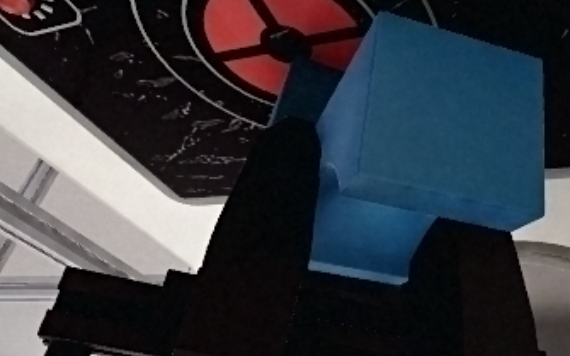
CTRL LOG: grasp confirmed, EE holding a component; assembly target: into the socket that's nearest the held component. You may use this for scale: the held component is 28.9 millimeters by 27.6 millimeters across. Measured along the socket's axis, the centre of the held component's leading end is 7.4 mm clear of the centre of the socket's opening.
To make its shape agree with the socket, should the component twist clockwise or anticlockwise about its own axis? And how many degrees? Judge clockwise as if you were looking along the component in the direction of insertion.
5° clockwise
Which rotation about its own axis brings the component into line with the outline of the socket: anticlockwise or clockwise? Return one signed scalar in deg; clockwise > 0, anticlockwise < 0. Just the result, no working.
+5
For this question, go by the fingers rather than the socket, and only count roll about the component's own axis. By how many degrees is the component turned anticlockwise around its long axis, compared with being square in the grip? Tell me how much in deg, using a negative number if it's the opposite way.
+3
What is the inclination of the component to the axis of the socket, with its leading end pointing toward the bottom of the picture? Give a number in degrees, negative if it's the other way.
-9
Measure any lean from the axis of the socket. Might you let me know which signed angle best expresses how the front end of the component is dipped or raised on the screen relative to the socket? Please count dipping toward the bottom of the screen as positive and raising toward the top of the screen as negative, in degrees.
-9°
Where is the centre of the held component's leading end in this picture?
[348, 218]
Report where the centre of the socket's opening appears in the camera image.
[344, 224]
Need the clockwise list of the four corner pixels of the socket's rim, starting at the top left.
[293, 150], [413, 188], [398, 304], [260, 267]
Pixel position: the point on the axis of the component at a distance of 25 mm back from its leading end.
[381, 186]
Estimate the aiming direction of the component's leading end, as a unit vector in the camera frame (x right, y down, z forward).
[-0.33, 0.38, 0.86]
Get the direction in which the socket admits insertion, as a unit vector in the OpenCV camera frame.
[-0.36, 0.51, 0.78]
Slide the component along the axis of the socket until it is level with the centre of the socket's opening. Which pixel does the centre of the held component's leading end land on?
[339, 230]
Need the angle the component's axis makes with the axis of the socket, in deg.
9
